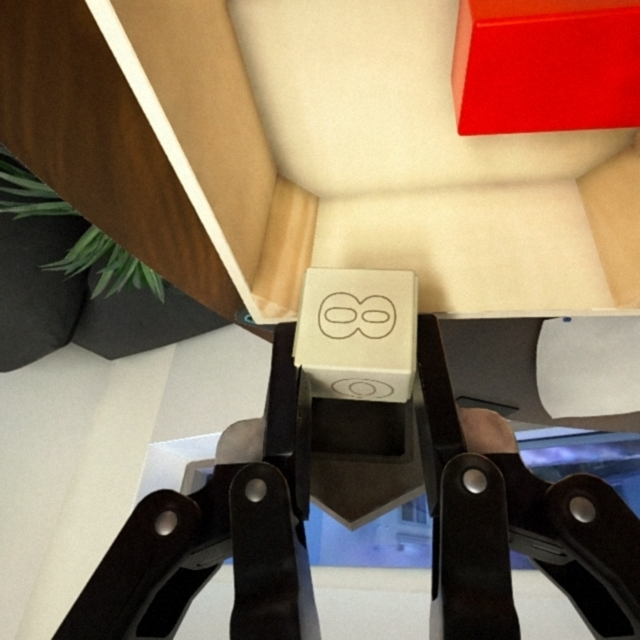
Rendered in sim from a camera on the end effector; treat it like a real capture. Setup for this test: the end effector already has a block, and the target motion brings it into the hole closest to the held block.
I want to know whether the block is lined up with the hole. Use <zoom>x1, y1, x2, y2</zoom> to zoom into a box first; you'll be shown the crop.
<zoom>250, 190, 560, 500</zoom>
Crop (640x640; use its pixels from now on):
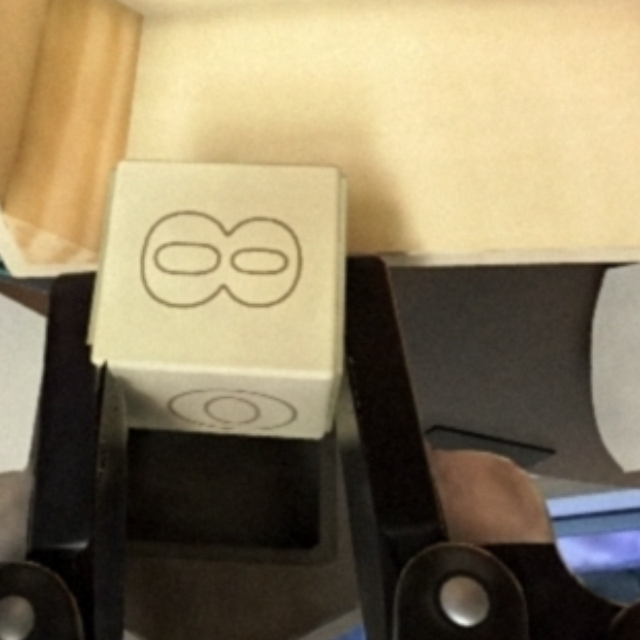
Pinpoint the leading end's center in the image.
(229, 341)
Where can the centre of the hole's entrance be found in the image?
(217, 449)
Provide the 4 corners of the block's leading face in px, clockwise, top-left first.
(138, 251), (334, 259), (331, 442), (119, 428)
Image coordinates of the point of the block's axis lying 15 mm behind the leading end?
(227, 304)
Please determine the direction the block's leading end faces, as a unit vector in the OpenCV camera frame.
[0.10, 0.41, 0.91]
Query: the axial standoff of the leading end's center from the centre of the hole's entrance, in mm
23.1 mm
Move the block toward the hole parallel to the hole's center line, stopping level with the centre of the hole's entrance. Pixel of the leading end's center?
(232, 406)
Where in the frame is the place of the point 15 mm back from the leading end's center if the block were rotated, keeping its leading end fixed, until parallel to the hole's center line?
(228, 289)
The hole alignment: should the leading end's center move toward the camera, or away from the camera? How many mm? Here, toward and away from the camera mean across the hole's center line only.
toward, 7.7 mm
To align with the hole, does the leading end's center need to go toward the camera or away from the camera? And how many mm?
toward, 7.7 mm
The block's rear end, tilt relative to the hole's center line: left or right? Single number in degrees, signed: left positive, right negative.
0.9
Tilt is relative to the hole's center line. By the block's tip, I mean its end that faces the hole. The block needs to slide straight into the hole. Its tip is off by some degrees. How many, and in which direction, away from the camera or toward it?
8.7 degrees, away from the camera.
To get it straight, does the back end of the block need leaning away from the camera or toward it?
Away from the camera
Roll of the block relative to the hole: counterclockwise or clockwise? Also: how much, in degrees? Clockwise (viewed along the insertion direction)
clockwise, 1.5 degrees
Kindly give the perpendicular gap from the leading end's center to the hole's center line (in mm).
8.2 mm
